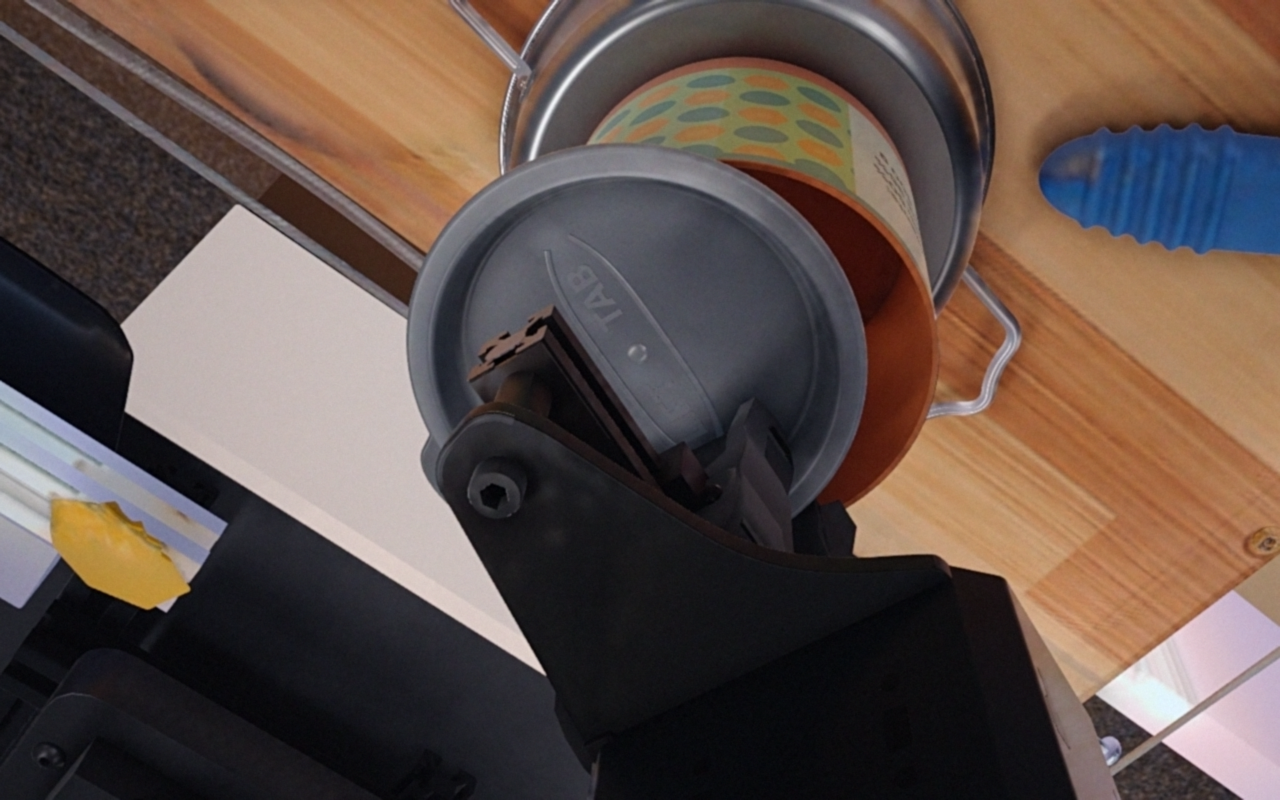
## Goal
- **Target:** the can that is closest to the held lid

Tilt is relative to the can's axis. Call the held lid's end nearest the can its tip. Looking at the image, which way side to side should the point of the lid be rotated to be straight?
Left
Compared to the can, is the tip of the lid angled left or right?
Right.
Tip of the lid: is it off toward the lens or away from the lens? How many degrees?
Away from the lens, 1.9°
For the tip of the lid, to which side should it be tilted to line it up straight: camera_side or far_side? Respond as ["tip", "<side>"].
["tip", "camera_side"]
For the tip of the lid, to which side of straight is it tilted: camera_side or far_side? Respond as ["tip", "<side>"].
["tip", "far_side"]
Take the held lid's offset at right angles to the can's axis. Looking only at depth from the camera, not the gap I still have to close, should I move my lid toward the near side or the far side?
Toward the far side.
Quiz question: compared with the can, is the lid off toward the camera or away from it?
Toward it
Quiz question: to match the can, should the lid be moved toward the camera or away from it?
Away from it
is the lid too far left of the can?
yes
